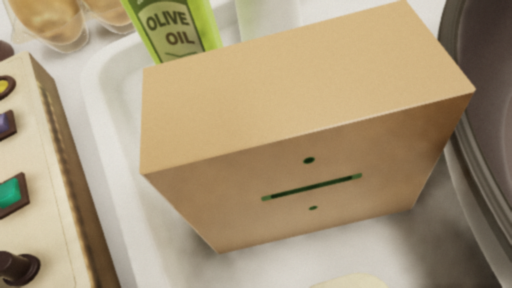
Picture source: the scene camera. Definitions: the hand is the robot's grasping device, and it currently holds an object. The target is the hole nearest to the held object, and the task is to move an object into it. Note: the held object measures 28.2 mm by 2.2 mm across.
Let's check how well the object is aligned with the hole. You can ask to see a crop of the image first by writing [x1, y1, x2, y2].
[210, 88, 410, 288]
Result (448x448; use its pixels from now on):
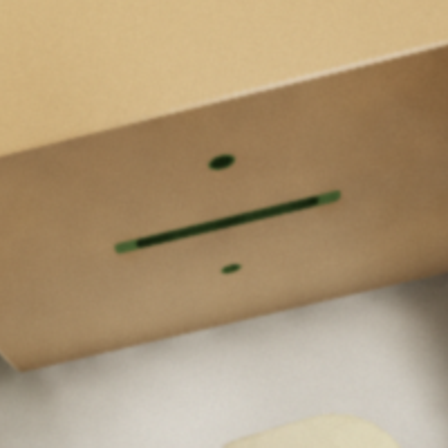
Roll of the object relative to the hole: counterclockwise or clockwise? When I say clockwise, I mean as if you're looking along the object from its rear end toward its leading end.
counterclockwise
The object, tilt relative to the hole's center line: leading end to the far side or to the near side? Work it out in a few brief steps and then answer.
If it were straight, the object would be seen about 79° from end-on
It's seen about 73° from end-on
Its rear end leans 79 - 73 = 6° to the near side, so its leading end points to the far side
Final answer: far side
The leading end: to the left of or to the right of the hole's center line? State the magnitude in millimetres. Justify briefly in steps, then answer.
Leading end at (277, 428), hole at (227, 222)
Gap along the axis ≈ 31.1 mm
Pushed straight in, it lands at (215, 219)
Its miss has a component of 10.1 px left
Scale that way ≈ 6.49 px/mm
Offset = 10.1 / 6.49 = 1.6 mm
Final answer: 1.6 mm left
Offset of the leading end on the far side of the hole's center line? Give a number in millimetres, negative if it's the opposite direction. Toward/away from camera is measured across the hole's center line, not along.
-2.1
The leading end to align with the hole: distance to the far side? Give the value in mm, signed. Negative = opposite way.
2.1
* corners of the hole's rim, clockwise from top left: (135, 240), (319, 195), (317, 204), (137, 248)
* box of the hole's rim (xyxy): [135, 195, 319, 248]
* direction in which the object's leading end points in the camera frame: [-0.15, -0.73, 0.67]
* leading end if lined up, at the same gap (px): (290, 428)
